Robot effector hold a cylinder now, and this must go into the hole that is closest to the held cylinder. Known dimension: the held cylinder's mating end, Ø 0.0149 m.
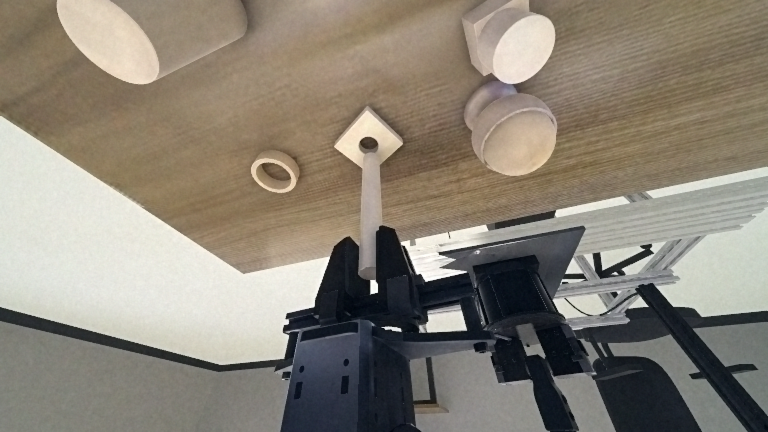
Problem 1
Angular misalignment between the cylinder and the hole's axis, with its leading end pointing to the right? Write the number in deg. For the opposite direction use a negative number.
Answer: -1
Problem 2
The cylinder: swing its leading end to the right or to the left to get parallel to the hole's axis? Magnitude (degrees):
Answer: right, 1 degree
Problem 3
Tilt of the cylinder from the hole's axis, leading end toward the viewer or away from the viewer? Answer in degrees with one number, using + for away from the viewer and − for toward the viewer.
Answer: 0
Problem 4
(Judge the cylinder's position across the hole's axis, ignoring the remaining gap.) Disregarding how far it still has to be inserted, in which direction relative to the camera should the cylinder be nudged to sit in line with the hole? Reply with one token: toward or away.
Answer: toward
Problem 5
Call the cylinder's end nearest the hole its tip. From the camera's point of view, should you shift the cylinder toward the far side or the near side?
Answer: The near side
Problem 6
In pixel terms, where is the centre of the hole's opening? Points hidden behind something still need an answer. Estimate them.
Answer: x=368, y=146
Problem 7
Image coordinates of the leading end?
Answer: x=371, y=159
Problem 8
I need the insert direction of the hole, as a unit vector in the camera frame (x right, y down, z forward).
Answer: [-0.01, -0.73, 0.69]
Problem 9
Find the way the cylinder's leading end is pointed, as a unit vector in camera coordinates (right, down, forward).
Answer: [-0.03, -0.72, 0.69]
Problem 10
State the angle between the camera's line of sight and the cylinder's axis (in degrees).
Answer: 33 degrees
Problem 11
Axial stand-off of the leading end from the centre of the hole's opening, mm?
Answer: 4.4 mm
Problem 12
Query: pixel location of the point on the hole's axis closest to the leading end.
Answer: x=368, y=148
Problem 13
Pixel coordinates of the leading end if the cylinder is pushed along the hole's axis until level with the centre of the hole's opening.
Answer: x=371, y=156
